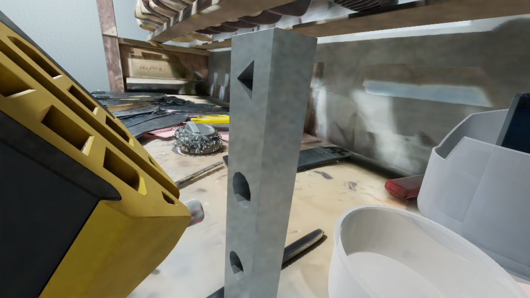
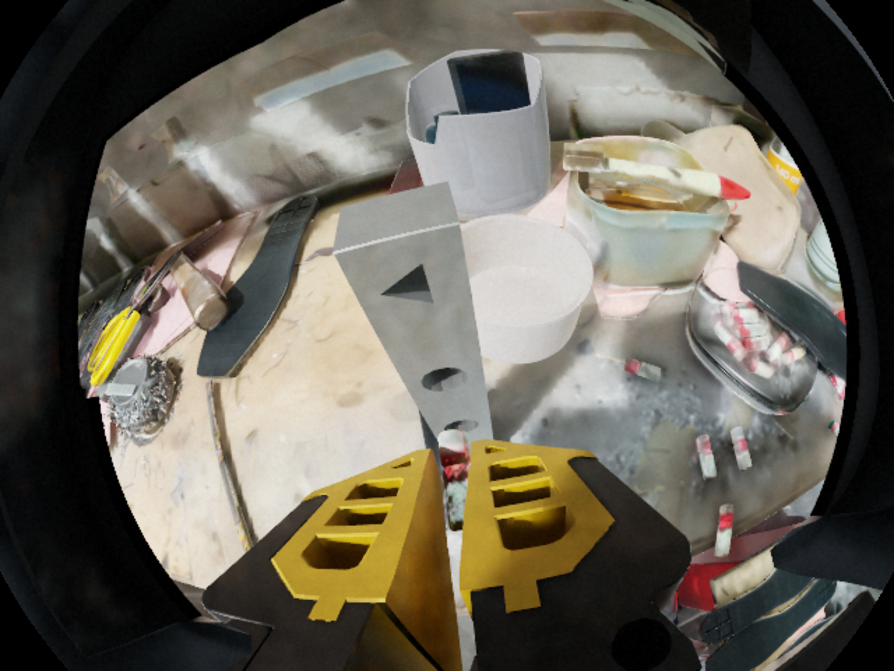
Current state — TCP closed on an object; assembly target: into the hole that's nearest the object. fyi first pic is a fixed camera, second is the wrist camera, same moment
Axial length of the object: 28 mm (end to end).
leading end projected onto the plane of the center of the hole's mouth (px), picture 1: (239, 197)
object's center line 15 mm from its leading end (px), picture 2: (458, 483)
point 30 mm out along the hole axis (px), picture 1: (154, 213)
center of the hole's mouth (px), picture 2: (444, 380)
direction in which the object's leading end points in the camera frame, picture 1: [0.83, -0.21, 0.52]
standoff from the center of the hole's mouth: 15.5 mm
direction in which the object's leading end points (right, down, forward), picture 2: [-0.12, -0.85, 0.52]
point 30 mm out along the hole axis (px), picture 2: (458, 477)
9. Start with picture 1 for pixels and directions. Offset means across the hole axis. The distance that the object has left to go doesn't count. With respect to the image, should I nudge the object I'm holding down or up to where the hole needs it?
up
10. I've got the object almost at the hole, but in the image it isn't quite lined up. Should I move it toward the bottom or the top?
top
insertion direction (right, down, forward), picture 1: [0.81, -0.13, 0.57]
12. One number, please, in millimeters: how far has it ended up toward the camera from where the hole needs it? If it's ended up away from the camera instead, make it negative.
-2.6 mm
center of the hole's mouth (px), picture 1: (240, 189)
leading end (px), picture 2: (451, 432)
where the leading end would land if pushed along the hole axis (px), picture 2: (445, 386)
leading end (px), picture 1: (201, 209)
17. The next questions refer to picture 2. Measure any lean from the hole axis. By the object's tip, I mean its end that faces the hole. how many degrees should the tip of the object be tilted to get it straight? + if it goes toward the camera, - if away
-5.2°
